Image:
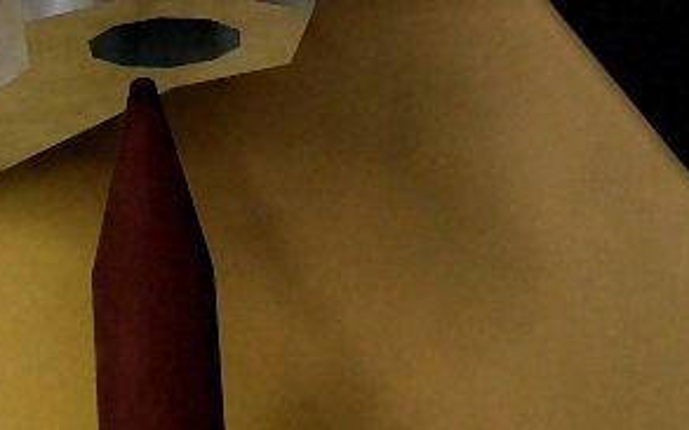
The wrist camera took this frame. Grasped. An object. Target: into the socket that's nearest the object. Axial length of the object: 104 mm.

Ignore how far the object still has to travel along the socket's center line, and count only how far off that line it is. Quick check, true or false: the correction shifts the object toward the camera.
True
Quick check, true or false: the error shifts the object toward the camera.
False
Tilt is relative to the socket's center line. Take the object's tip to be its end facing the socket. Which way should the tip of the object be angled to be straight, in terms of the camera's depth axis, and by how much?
Toward the camera, 12°
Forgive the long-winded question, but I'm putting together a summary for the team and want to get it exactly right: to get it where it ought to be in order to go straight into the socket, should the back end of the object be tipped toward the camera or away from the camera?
Away
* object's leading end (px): [142, 83]
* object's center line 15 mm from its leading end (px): [152, 255]
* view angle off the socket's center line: 72 degrees
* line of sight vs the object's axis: 61 degrees
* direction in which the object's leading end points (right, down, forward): [-0.06, -0.97, 0.25]
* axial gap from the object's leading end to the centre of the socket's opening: 1.7 mm
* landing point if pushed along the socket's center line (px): [141, 63]
